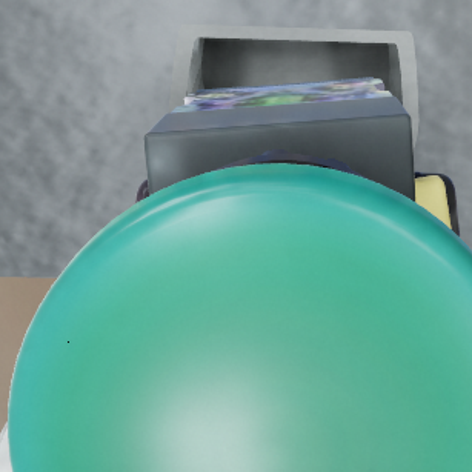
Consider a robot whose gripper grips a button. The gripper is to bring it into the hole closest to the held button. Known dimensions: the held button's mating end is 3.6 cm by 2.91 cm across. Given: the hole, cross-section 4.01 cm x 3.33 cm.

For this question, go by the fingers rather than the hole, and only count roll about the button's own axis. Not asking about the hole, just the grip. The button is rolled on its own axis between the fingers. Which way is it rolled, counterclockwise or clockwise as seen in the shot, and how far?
Counterclockwise, 4°
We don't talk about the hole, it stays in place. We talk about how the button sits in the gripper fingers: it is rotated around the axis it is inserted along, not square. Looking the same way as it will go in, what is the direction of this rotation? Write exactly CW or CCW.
CCW
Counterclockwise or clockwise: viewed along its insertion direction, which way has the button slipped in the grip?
It has slipped counterclockwise in the grip.
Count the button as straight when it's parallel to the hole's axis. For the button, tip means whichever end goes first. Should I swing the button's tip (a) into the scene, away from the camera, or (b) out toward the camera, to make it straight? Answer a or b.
b
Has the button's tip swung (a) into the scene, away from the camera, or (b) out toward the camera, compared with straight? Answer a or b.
a
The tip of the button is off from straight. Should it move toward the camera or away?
toward
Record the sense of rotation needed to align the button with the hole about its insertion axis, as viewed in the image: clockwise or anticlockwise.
clockwise
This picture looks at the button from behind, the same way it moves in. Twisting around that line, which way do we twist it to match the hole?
Clockwise.
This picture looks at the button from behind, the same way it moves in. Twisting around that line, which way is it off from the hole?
Counterclockwise.
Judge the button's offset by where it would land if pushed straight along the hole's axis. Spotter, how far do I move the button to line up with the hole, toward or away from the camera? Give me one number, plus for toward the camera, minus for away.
+2.0 mm
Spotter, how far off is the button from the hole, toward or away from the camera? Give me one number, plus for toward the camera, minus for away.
-2.0 mm
